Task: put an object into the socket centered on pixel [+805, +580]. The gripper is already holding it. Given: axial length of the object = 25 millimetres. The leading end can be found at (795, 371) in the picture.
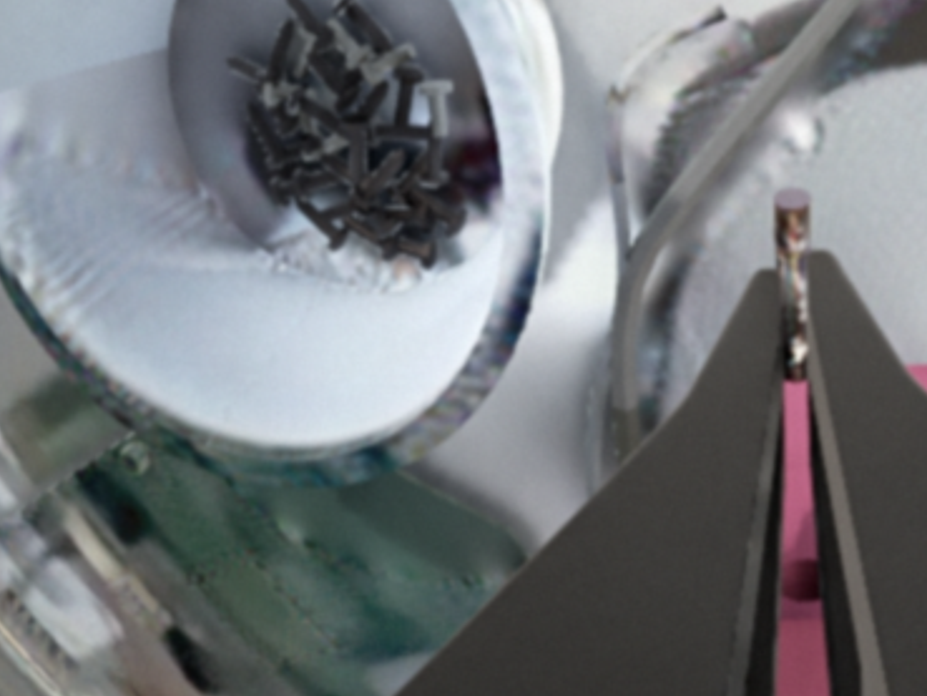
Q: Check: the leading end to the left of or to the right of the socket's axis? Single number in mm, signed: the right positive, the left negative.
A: 0.0
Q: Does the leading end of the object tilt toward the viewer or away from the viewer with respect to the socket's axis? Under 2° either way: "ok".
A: away
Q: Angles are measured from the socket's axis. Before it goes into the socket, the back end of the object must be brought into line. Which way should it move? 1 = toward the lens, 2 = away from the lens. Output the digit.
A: 2
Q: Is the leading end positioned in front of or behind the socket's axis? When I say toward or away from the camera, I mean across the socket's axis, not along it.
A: behind
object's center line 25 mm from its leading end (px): (787, 200)
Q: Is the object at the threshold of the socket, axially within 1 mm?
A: no
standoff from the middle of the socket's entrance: 28.6 mm
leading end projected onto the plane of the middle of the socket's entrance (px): (803, 542)
